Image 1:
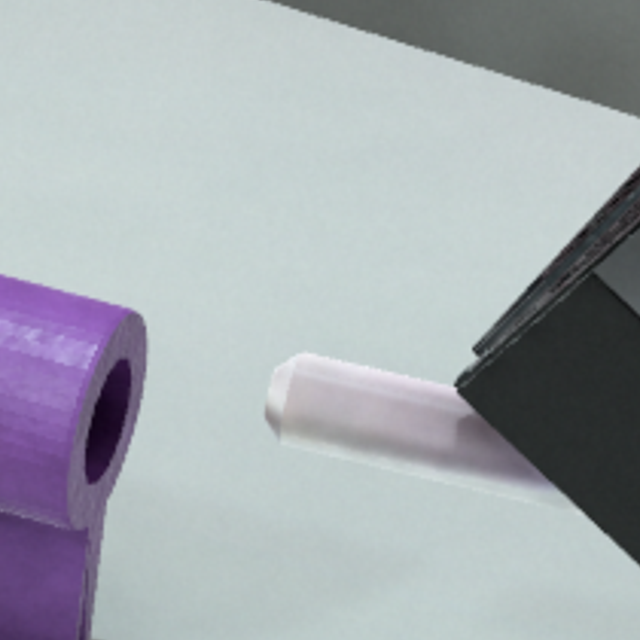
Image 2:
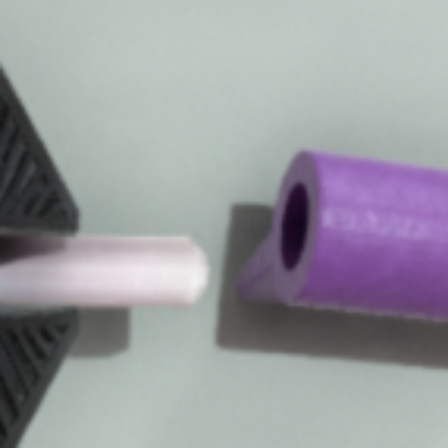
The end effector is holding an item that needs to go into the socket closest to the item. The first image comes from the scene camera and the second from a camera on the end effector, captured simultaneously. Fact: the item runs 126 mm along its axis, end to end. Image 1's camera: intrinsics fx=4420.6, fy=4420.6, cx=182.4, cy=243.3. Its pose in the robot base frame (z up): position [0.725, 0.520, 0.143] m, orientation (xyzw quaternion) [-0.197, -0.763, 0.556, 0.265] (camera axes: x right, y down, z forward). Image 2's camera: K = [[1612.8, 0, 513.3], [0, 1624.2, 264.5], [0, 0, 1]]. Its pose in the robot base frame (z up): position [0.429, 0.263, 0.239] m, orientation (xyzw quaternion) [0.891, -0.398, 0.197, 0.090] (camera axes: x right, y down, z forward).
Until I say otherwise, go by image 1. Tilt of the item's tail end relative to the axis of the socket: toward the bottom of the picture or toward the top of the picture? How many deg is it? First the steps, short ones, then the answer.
Leading end at (271, 393)
20 mm back along its center line: (480, 442)
If it were straight, that would be at (476, 448)
The difference has a component of 7.1 px toward the top of the picture
At about 10.84 px/mm, that's 7.1 / 10.84 = 0.7 mm
Its tail end leans asin(0.7 / 20) = 2° that way, so its leading end points toward the bottom of the picture
So: Up, 2 degrees

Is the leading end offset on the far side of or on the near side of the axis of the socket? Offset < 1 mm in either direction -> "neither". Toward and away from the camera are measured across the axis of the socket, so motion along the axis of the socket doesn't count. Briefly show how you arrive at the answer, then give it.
Image 1: leading end at (271, 393), socket at (108, 421)
Image 2: leading end at (203, 272), socket at (294, 226)
Let g be the gap along the axis, d the offset away from image 1's camera, and s the offset downward in image 1
s ≈ -6.5 mm
In image 1 it looks 14.0 mm out along the axis: 0.97 g + 0.25 d = 14.0
In image 2 it looks 7.4 mm across the axis (down is positive): 0.97 d - 0.23 s = 7.4
Solving: g = 12.9 mm, d = 6.1 mm
So: Far side

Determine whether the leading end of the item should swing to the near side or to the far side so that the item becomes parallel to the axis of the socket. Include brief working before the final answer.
If it were straight, the item would be seen about 77° from end-on
It's seen about 83° from end-on
Its tail end leans 83 - 77 = 6° to the far side, so its leading end points to the near side
So: Far side
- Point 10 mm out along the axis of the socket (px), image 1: (209, 448)
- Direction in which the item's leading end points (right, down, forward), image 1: [-0.96, -0.22, 0.16]
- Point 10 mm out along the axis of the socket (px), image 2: (222, 217)
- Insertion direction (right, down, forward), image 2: [0.90, 0.11, 0.42]
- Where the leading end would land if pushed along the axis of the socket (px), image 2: (298, 283)
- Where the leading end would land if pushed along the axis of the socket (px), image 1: (141, 358)
